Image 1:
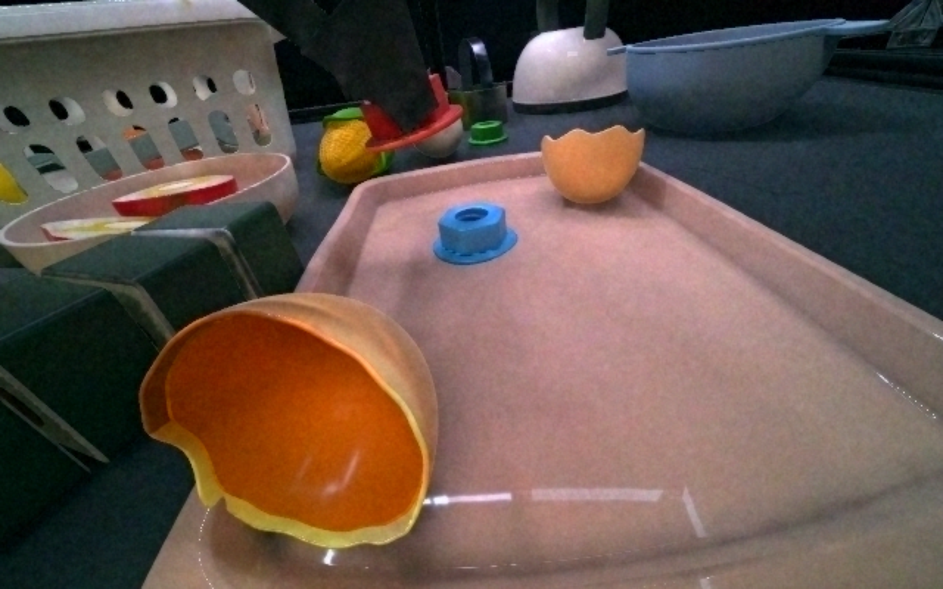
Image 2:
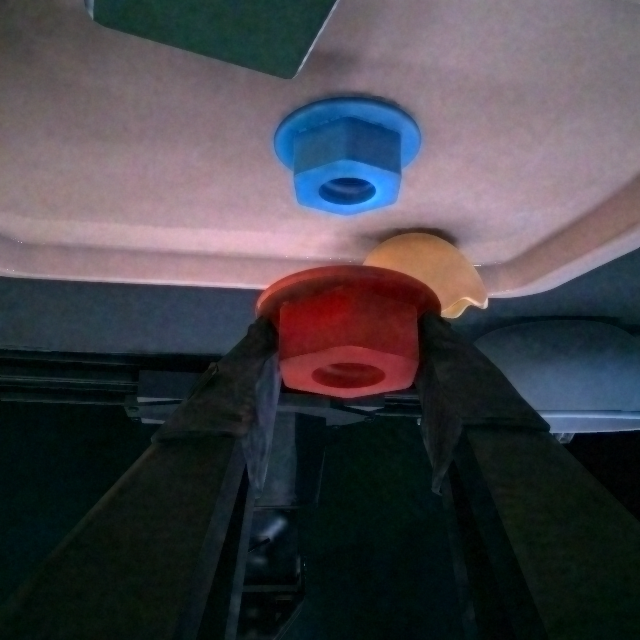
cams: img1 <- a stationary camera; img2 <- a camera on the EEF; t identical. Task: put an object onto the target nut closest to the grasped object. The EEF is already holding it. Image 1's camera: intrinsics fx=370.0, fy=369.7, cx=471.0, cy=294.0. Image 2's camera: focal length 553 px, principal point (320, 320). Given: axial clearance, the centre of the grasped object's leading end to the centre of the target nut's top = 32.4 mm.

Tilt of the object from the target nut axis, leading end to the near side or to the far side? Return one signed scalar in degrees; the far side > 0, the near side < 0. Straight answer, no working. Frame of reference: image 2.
11
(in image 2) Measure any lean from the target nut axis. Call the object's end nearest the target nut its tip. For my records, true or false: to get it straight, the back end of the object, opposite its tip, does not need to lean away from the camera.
False
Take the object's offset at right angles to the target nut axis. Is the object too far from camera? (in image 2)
No
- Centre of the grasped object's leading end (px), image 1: (415, 131)
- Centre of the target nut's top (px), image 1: (471, 214)
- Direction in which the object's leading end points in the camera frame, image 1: [0.31, 0.76, 0.57]
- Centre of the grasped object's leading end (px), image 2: (347, 310)
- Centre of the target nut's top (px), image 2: (347, 192)
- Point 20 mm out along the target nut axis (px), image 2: (347, 274)
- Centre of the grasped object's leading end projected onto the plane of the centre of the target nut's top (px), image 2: (347, 156)
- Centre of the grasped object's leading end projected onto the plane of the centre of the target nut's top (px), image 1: (432, 222)
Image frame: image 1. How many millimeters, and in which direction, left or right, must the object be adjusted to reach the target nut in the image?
15.1 mm, right
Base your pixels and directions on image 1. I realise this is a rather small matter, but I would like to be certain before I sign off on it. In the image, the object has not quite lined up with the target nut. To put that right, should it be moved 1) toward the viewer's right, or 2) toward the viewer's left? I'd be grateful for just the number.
1
